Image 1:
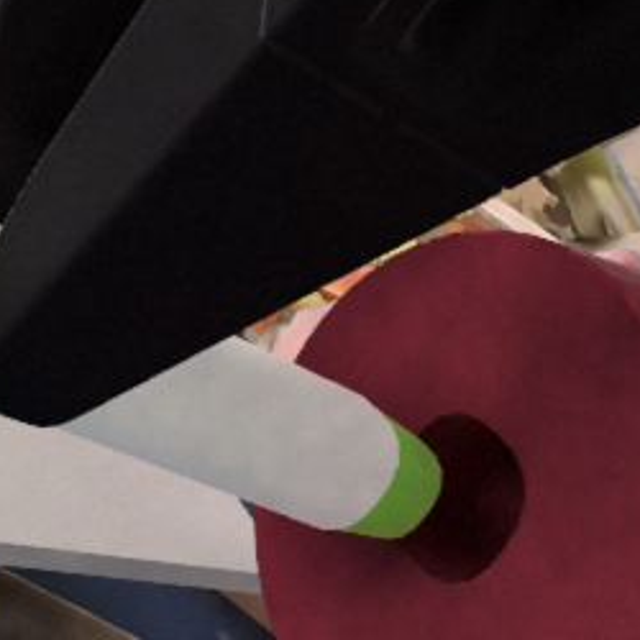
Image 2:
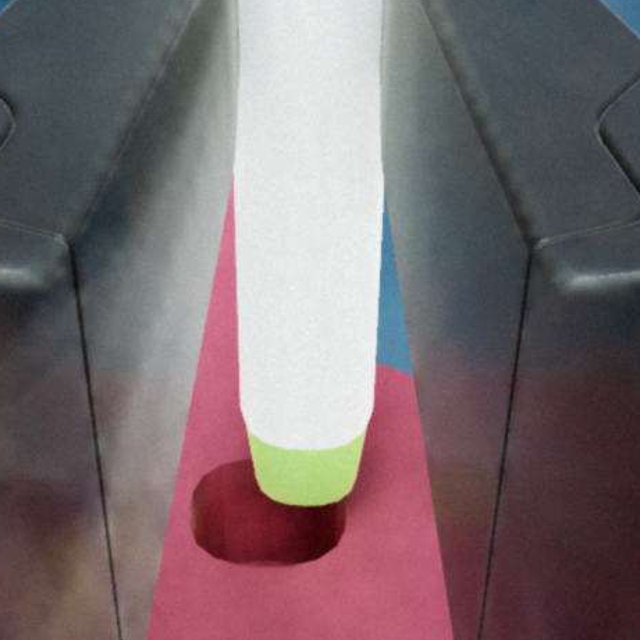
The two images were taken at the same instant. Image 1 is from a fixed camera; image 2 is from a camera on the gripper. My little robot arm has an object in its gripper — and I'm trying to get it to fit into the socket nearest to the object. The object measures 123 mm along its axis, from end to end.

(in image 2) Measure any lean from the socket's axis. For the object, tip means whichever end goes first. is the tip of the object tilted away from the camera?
yes
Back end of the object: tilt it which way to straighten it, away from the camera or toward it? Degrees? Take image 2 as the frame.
Away from the camera, 9°
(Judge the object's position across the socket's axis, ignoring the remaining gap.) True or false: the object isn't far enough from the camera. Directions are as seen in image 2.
False
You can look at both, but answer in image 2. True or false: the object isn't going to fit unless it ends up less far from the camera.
True
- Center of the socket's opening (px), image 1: (454, 497)
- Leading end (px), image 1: (400, 487)
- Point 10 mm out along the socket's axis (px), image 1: (385, 485)
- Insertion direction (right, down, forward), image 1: [0.67, 0.21, 0.71]
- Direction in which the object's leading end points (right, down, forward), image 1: [0.59, 0.34, 0.74]
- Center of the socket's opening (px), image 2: (268, 510)
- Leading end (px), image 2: (306, 472)
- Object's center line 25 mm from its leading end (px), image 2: (308, 275)
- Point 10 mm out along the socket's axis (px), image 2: (267, 426)
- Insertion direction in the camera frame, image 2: [0.01, 0.79, 0.61]
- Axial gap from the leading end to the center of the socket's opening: 3 mm
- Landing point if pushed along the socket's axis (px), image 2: (305, 496)
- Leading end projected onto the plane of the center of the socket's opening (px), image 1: (420, 490)
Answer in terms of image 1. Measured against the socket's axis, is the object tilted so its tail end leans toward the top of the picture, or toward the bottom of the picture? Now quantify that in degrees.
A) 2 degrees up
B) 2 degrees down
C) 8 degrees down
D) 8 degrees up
D
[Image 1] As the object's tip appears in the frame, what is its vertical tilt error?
Tip tilted down
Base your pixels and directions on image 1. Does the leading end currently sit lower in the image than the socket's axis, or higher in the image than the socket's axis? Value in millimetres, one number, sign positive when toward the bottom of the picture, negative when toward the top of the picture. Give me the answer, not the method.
0
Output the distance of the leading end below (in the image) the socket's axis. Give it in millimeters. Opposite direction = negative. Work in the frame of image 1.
0
